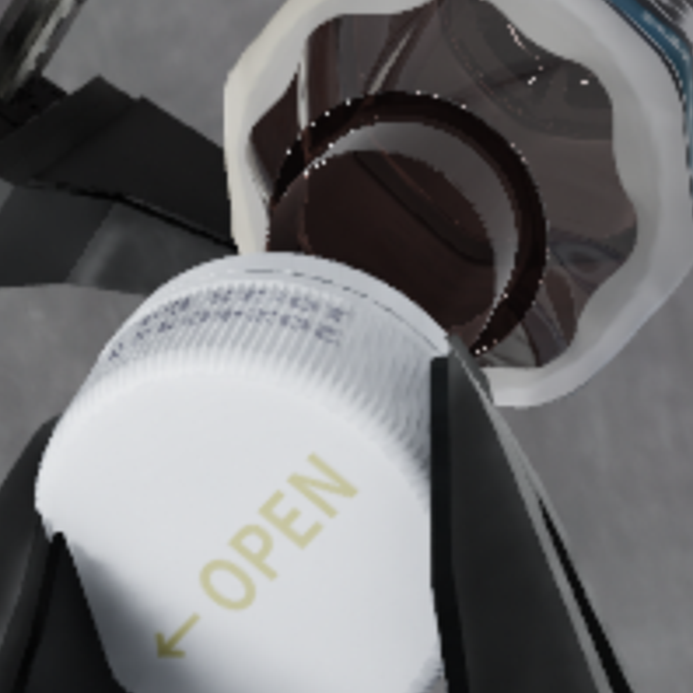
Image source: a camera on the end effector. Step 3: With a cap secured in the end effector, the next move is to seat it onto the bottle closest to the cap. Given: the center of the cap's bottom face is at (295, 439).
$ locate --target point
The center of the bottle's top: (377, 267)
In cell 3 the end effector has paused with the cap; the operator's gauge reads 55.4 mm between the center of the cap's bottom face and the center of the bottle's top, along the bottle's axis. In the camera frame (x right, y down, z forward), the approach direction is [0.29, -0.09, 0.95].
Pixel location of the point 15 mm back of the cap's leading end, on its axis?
(242, 560)
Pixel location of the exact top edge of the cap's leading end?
(289, 251)
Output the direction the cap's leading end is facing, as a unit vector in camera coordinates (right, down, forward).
[0.27, -0.24, 0.93]
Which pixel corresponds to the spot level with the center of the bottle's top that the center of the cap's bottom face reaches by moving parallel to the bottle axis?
(438, 229)
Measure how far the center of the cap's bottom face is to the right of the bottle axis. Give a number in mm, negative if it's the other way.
6
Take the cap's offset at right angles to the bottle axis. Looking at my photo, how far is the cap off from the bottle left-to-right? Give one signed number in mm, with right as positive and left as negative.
+6 mm
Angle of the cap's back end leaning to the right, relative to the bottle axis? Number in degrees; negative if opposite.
1
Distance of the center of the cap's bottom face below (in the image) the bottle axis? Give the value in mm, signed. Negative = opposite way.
-5
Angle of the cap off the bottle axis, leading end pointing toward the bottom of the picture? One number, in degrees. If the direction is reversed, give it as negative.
-9
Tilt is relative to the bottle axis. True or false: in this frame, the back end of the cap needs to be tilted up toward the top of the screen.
True
